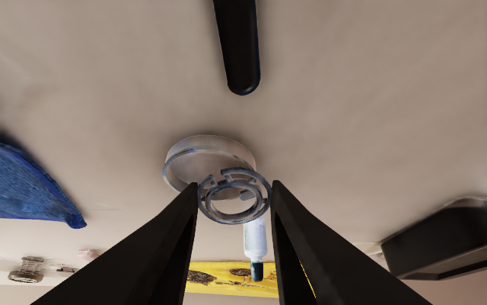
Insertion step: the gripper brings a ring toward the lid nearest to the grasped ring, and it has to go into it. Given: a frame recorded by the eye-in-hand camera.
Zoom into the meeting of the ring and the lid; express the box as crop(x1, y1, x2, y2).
crop(100, 55, 350, 305)
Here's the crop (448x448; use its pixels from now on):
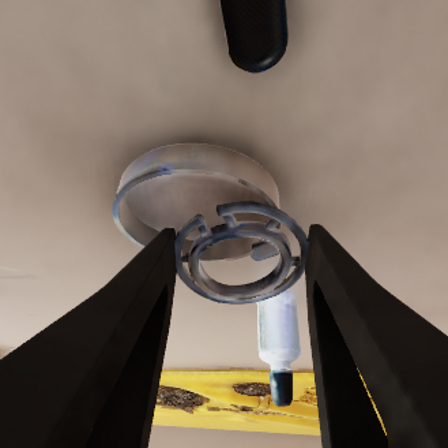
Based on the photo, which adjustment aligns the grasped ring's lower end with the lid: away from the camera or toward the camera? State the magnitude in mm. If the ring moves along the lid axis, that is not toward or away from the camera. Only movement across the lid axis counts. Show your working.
Leading end at (238, 253), lid at (197, 223)
Gap along the axis ≈ 7.2 mm
Pushed straight in, it lands at (239, 231)
Its miss has a component of 6.3 px away from the camera
Scale that way ≈ 1.86 px/mm
Offset = 6.3 / 1.86 = 3.4 mm
Final answer: Toward, 3.4 mm
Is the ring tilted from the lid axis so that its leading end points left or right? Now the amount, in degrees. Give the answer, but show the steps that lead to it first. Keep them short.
Leading end at (238, 253)
10 mm back along its center line: (237, 281)
If it were straight, that would be at (237, 286)
The difference has a component of 0.5 px left
At about 3.75 px/mm, that's 0.5 / 3.75 = 0.1 mm
Its back end leans asin(0.1 / 10) = 1° that way, so its leading end points right
Final answer: Right, 1°
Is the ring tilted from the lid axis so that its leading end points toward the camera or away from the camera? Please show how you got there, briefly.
Leading end at (238, 253)
10 mm back along its center line: (237, 281)
If it were straight, that would be at (237, 286)
The difference has a component of 4.3 px toward the camera
At about 1.65 px/mm, that's 4.3 / 1.65 = 2.6 mm
Its back end leans asin(2.6 / 10) = 15° that way, so its leading end points away from the camera
Final answer: Away
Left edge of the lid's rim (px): (118, 218)
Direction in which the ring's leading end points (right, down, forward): [-0.01, -0.58, 0.82]
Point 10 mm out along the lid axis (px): (194, 254)
